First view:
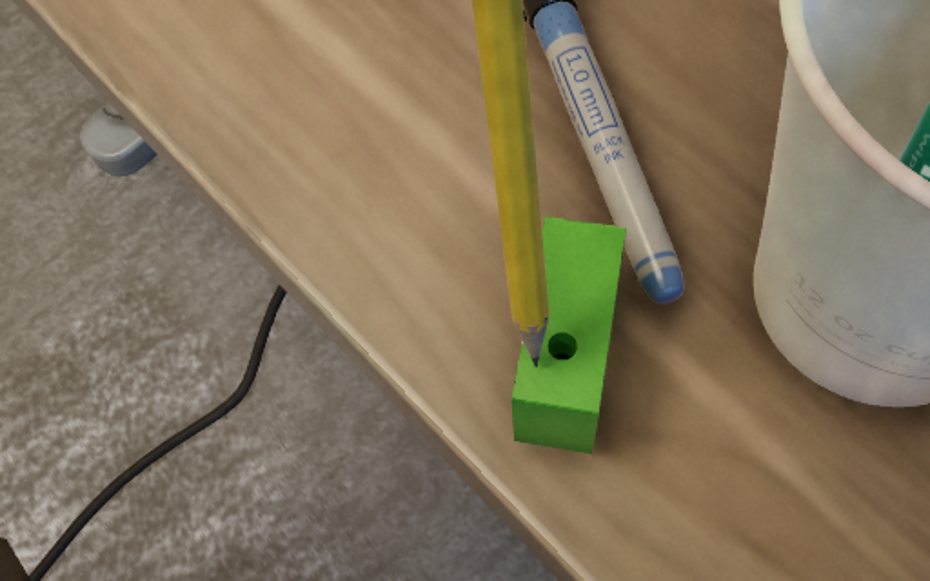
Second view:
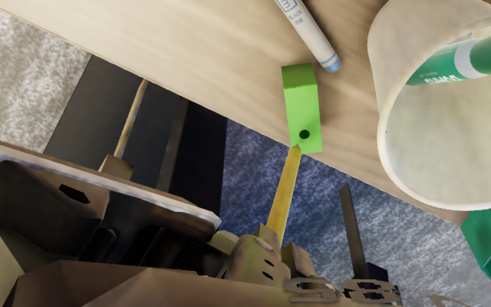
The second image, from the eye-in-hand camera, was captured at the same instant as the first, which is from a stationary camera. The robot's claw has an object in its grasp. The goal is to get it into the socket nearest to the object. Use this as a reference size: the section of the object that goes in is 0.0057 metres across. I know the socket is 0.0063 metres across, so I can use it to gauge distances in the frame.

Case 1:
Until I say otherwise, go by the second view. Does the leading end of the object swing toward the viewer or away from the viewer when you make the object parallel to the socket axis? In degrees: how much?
Toward, 17°

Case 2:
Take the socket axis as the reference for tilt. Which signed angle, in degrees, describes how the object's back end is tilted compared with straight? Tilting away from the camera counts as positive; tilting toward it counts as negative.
-17°

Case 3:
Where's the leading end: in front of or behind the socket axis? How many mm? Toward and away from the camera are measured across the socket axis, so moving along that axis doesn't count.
Behind, 5.6 mm

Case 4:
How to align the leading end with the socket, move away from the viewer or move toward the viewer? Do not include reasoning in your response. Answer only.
Toward

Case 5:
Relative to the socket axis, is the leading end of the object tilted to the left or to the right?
Right

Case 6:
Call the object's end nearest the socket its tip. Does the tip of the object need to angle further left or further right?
Further left
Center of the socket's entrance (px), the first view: (562, 346)
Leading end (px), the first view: (536, 366)
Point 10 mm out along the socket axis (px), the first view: (563, 328)
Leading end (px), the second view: (297, 144)
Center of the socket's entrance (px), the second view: (304, 134)
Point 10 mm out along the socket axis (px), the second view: (305, 143)
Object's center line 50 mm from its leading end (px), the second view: (290, 172)
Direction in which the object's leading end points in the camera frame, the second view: [0.16, -0.29, 0.94]
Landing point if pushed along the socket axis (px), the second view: (297, 143)
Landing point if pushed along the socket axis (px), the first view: (536, 367)

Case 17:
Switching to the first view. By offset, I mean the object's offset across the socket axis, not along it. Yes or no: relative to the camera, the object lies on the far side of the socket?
No
